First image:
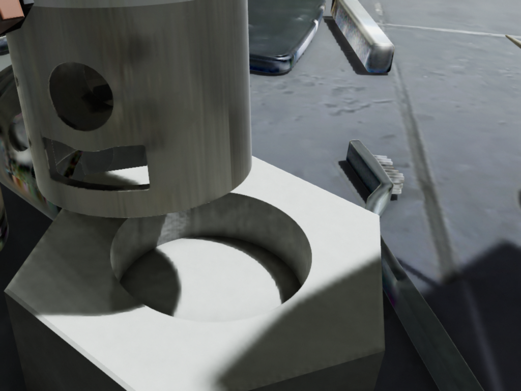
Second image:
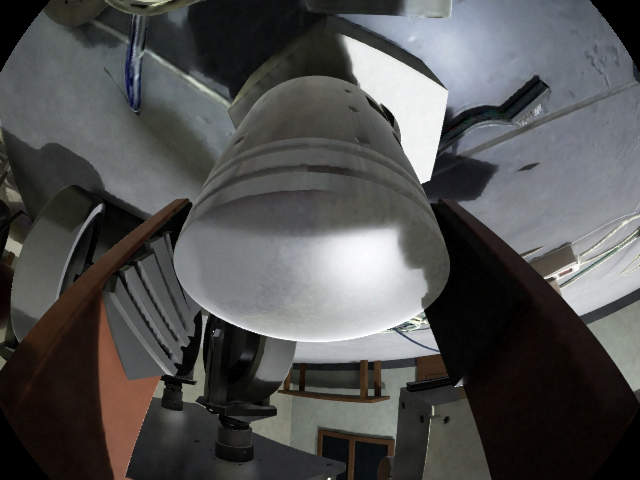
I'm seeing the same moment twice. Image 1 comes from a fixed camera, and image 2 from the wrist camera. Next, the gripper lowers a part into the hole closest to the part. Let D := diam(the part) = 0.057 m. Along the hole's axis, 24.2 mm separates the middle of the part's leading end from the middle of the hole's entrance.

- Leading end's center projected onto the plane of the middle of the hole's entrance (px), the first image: (150, 236)
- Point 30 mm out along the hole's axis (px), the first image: (216, 159)
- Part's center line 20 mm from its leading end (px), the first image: (139, 95)
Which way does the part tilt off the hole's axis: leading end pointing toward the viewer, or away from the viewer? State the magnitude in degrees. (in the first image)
8° toward
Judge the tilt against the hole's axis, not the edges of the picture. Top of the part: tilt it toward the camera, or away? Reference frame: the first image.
Toward
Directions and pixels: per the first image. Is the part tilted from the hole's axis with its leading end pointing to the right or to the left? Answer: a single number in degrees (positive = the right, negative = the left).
+4
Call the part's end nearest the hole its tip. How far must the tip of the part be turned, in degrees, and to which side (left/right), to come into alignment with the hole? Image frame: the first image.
4 degrees, left
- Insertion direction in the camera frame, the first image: [-0.07, 0.82, 0.57]
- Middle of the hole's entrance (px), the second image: (341, 144)
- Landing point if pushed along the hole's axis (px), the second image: (318, 116)
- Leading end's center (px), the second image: (316, 149)
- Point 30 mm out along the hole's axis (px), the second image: (343, 189)
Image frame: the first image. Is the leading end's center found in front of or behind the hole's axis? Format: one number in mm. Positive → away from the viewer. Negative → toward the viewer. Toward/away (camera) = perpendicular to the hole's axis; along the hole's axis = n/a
+5.7
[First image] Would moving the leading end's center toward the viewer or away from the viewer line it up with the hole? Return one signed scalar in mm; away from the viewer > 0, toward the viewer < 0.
-5.7
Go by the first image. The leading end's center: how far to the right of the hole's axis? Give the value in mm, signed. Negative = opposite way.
-18.2
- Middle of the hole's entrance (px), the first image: (212, 247)
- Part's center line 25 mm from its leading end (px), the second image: (314, 190)
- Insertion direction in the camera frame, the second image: [0.03, -0.86, 0.51]
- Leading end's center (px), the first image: (147, 166)
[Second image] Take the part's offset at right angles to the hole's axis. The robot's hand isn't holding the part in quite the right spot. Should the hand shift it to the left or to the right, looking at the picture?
It should shift it to the right.
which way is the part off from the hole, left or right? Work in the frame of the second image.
left
